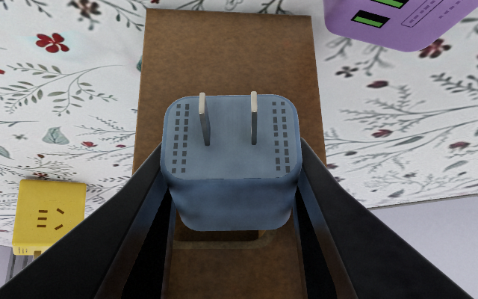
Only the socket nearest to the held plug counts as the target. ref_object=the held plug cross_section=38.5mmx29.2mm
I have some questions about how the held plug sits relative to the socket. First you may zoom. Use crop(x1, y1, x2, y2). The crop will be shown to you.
crop(70, 9, 360, 299)
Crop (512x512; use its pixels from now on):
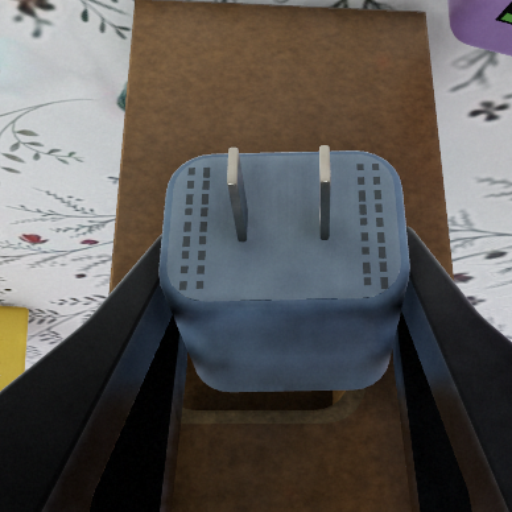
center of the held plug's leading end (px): (291,324)
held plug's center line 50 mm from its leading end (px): (280,183)
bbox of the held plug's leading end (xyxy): [192, 259, 391, 395]
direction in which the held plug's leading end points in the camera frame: [0.02, 0.49, 0.87]
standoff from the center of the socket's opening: 7.7 mm
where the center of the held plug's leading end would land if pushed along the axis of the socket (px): (288,334)
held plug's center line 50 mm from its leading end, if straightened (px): (318,218)

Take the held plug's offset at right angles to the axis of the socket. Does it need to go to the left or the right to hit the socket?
left

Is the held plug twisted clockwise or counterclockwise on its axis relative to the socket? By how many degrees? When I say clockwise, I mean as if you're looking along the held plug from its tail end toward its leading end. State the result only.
clockwise, 1°

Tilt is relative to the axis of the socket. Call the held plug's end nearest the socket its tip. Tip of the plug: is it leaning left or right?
Right.

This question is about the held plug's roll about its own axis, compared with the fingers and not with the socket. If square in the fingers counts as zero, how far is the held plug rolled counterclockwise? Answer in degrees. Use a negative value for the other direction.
0

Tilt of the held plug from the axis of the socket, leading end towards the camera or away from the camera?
towards

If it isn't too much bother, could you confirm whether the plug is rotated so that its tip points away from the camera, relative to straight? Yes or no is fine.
No

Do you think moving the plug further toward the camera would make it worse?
No

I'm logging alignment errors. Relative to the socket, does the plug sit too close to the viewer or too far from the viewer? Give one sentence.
It sits too far from the viewer.
